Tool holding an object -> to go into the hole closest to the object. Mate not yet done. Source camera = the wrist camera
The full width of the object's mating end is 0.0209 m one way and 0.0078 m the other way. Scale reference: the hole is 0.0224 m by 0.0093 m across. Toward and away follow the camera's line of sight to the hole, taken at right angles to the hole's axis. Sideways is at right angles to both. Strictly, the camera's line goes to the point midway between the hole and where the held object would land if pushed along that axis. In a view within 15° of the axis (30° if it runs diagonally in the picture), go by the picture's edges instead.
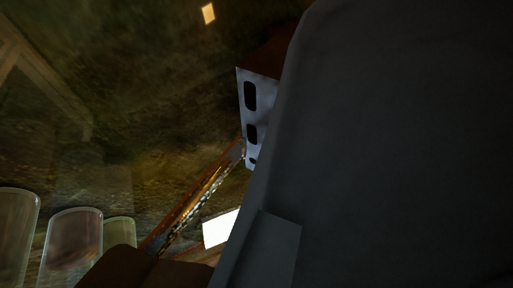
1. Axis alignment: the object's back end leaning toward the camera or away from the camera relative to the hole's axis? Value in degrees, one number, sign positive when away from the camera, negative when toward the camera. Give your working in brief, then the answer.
If it were straight, the object would be seen about 61° from end-on
It's seen about 47° from end-on
Its back end leans 61 - 47 = 14° toward the camera, so its leading end points away from the camera
=> -14

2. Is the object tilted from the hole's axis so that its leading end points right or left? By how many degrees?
0°

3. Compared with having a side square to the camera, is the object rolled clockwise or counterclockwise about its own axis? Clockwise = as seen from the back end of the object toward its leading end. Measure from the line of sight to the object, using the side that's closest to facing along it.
Counterclockwise

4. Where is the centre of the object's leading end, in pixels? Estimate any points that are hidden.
(243, 145)

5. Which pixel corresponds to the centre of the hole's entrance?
(251, 134)

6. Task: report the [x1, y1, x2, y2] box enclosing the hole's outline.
[246, 123, 257, 144]

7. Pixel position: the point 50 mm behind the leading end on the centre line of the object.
(200, 195)

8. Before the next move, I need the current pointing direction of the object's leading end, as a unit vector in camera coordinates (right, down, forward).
[0.43, -0.55, 0.72]

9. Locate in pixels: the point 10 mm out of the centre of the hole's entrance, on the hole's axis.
(244, 143)

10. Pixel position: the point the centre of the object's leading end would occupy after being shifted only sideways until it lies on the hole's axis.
(242, 145)

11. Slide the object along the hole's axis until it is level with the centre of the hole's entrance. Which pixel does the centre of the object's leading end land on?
(252, 134)
